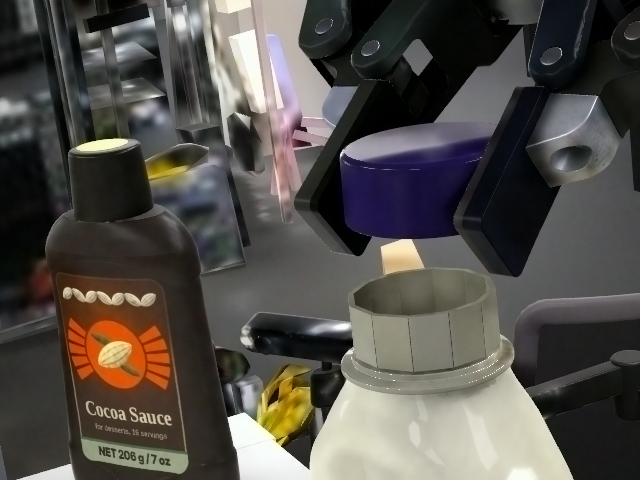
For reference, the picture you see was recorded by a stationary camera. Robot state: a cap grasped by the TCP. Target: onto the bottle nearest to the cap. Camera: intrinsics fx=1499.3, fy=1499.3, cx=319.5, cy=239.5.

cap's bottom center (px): [433, 213]
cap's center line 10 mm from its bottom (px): [429, 171]
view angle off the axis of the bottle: 71°
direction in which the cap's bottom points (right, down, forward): [0.12, 0.95, 0.29]
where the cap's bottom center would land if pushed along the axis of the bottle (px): [441, 291]
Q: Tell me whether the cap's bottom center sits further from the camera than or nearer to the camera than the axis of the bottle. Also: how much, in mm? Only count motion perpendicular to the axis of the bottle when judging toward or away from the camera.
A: nearer, 2.1 mm
